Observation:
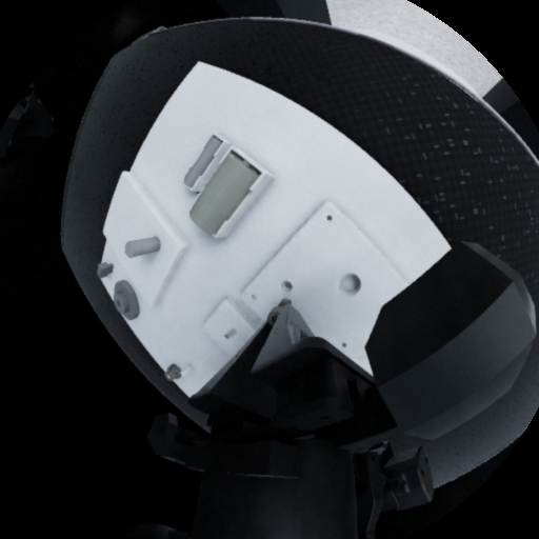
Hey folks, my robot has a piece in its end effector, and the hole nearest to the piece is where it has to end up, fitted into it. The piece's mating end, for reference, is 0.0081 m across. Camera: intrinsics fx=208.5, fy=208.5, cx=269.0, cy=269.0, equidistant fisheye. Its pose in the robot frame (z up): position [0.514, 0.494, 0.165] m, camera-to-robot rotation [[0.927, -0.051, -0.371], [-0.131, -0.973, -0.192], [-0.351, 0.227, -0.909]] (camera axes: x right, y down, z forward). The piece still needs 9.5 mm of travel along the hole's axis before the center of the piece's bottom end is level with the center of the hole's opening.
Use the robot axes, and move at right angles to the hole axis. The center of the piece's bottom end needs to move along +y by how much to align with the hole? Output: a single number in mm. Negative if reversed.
10
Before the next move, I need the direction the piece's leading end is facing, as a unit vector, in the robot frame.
[-0.06, 0.04, -1.00]
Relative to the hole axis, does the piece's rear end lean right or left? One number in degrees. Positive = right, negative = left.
4
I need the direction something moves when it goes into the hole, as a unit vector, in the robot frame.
[0.00, 0.00, -1.00]
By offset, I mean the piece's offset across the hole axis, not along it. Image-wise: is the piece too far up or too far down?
Too far down
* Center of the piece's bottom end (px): (286, 302)
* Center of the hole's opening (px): (286, 286)
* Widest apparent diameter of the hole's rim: 11 px
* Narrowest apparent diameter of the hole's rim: 10 px
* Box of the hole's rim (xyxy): [281, 281, 292, 291]
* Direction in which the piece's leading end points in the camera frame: [0.29, -0.26, 0.92]
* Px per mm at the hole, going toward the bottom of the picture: 1.2
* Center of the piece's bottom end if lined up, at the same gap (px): (283, 290)
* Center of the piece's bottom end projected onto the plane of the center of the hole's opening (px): (289, 298)
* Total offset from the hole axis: 10 mm
